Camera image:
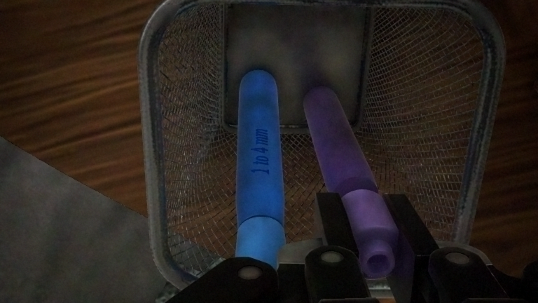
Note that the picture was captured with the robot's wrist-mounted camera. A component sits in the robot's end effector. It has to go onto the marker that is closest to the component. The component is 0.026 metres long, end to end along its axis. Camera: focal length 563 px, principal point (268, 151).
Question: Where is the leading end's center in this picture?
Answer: (360, 211)
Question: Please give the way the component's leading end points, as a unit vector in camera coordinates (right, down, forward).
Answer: [-0.02, -0.44, 0.90]
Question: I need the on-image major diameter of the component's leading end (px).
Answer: 53
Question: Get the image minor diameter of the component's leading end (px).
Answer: 44
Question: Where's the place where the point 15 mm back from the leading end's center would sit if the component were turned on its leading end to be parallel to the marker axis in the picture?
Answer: (369, 239)
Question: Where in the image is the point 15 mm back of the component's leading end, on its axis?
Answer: (369, 240)
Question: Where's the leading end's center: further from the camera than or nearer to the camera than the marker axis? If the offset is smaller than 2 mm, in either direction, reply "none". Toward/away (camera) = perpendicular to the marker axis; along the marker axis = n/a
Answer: nearer
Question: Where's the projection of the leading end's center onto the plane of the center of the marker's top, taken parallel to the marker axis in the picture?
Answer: (350, 182)
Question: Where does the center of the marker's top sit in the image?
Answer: (355, 197)
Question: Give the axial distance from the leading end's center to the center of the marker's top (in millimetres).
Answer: 18.1
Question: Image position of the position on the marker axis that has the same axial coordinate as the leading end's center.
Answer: (365, 226)
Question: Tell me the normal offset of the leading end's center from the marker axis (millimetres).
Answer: 5.9
